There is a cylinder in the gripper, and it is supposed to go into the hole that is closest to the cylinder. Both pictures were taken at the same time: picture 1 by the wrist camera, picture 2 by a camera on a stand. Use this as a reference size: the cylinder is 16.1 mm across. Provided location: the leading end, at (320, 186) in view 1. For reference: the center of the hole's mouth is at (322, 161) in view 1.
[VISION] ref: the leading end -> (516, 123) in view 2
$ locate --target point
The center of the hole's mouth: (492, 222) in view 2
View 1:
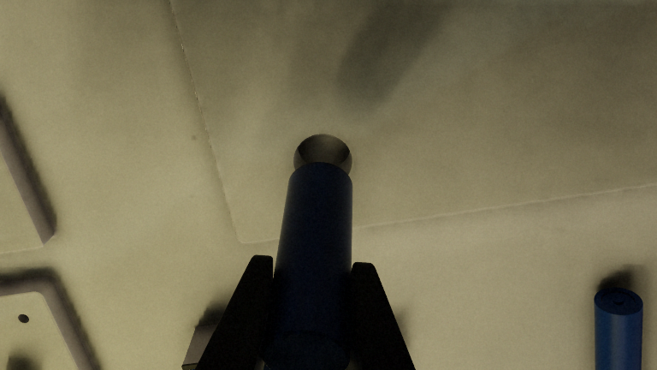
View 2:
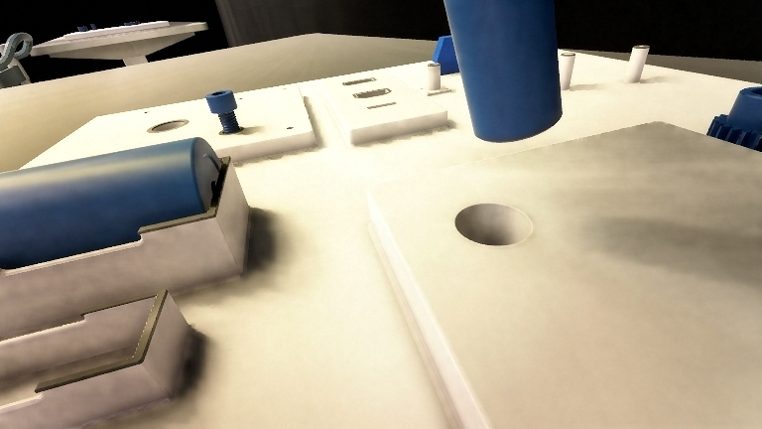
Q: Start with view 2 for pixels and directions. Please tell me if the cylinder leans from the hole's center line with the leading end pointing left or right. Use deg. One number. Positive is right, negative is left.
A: 14

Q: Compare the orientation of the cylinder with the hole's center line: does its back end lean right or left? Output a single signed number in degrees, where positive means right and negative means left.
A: -14

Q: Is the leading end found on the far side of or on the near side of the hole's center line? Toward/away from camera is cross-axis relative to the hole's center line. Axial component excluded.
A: Far side

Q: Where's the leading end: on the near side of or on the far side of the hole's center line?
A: Far side

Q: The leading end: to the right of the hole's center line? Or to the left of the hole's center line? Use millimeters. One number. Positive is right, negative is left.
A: 3
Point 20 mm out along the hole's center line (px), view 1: (320, 191)
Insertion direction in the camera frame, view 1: [0.02, -0.42, 0.91]
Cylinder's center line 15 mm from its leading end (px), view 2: (503, 43)
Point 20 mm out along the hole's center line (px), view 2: (499, 140)
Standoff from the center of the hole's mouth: 23 mm
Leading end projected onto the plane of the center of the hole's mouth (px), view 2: (504, 220)
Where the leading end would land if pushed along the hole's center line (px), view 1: (323, 152)
